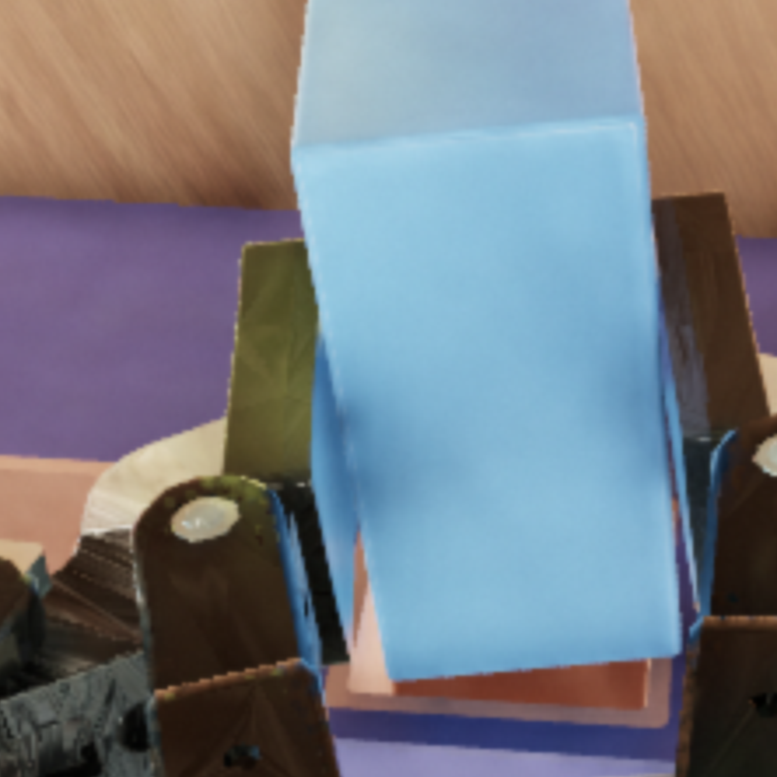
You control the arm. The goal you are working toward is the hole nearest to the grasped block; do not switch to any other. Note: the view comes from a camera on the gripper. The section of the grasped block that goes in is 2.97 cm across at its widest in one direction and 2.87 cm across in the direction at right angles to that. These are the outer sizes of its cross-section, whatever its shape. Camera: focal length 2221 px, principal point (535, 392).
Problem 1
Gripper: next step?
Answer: Tilt the grasped block's back end 6° right, pivoting on its leading end. Turn it 6° clockwise, as seen from its back end. Shift the grasped block 0.0022 m left. Then guide it straight in.
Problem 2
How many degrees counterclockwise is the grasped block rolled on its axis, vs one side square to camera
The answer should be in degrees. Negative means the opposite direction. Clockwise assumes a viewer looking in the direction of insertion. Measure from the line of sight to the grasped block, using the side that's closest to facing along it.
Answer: -3
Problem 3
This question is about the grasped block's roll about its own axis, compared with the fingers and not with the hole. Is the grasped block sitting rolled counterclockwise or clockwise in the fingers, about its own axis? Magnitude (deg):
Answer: 1° clockwise
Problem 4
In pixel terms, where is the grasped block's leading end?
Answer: (530, 570)
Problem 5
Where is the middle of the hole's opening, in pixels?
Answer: (509, 596)
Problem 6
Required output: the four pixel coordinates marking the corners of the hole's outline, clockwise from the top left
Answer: (387, 492), (657, 509), (646, 711), (346, 691)
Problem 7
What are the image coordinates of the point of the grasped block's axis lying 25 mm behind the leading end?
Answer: (505, 374)
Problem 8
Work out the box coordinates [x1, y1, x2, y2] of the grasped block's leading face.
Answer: [387, 464, 683, 686]
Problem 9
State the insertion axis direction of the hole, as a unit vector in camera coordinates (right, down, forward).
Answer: [-0.01, 0.79, 0.61]
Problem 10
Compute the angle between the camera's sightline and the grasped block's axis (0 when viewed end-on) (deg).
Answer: 48
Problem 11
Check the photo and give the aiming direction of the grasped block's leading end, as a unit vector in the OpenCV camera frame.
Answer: [0.09, 0.79, 0.61]
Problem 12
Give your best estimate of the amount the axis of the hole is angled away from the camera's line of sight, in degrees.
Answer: 47
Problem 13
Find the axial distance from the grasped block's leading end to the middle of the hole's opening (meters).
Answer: 0.0035
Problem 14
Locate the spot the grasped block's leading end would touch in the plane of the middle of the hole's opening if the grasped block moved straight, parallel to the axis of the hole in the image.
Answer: (530, 595)
